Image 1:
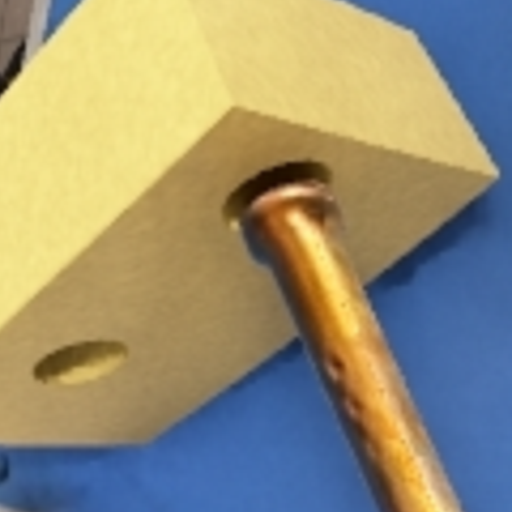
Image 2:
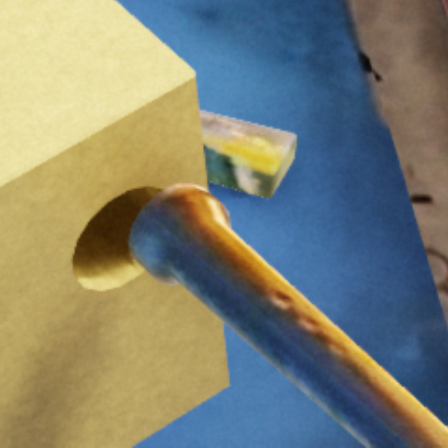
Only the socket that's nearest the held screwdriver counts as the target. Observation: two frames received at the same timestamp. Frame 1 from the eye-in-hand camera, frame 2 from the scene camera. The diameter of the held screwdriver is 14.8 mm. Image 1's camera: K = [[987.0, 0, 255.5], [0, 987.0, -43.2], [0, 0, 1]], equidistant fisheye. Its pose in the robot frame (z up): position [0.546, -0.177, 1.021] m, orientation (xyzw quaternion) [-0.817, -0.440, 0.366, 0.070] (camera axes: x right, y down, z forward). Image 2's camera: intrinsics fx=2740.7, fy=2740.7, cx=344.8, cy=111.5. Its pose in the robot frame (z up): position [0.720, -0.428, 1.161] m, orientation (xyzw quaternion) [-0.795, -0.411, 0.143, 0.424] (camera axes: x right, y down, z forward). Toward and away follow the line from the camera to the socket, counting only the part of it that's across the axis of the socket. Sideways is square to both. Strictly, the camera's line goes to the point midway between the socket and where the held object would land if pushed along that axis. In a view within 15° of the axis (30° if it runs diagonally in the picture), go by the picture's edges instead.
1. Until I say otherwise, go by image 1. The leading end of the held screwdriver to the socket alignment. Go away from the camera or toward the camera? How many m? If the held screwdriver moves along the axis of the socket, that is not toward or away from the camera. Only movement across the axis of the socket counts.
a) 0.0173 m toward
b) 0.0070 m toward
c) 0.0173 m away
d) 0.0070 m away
d

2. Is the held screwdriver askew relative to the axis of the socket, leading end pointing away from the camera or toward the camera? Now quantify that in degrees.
away, 2°

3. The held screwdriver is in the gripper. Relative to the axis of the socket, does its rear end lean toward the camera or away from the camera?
toward

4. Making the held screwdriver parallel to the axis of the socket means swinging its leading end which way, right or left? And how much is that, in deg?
left, 1°
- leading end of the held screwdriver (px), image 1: (283, 204)
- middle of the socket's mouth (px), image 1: (277, 196)
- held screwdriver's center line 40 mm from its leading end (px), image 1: (388, 443)
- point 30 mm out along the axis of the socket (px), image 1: (351, 361)
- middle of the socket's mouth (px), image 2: (124, 238)
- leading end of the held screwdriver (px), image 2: (164, 219)
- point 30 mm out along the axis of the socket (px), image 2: (243, 354)
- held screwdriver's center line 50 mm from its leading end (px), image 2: (377, 410)
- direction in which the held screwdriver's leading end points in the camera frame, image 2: [-0.63, -0.50, 0.59]
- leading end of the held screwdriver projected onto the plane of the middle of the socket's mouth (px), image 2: (143, 200)
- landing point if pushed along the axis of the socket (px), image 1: (270, 176)
